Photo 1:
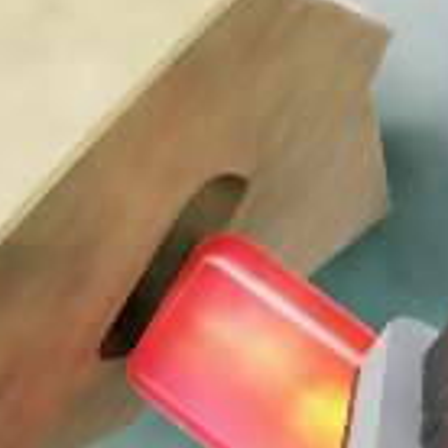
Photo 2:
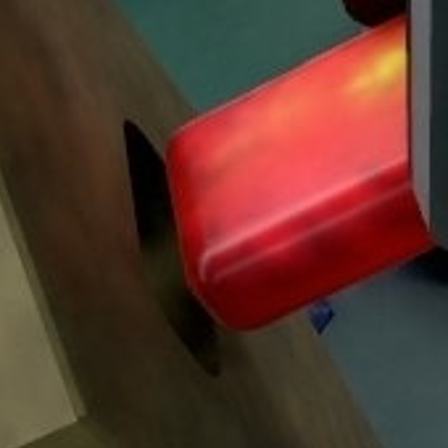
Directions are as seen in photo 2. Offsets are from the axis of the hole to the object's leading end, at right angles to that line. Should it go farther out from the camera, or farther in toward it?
Farther out from the camera, 2.8 mm.
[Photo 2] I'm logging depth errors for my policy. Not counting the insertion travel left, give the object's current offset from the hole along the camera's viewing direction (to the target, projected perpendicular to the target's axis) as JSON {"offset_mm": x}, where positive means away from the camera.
{"offset_mm": -2.8}
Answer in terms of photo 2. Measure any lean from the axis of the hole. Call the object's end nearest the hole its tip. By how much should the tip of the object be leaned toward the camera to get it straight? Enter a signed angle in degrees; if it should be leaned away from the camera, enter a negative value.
-2.9°
